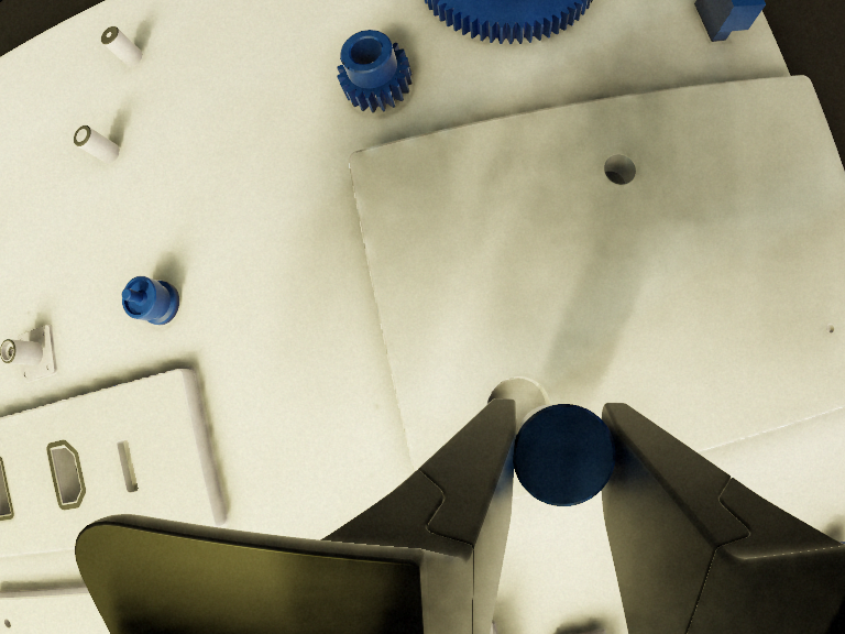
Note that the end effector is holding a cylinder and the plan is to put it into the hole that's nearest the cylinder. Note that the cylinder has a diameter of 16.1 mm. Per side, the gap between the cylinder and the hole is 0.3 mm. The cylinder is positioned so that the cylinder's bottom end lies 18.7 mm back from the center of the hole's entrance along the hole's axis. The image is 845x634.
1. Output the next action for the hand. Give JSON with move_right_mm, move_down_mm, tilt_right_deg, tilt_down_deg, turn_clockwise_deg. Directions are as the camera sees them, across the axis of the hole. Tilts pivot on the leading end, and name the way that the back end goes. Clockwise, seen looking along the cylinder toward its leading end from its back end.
{"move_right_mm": -6.8, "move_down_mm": -6.3, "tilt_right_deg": 3, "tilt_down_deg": 2, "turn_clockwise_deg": 0}

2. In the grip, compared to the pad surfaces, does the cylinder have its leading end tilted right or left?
Right
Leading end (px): [550, 438]
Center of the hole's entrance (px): [518, 408]
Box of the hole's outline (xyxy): [486, 377, 549, 440]
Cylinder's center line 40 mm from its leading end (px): [561, 451]
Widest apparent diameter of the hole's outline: 64 px
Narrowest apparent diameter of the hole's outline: 63 px
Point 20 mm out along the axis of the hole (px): [522, 412]
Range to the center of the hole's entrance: 16.1 cm
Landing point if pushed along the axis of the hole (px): [544, 432]
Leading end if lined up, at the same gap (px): [522, 411]
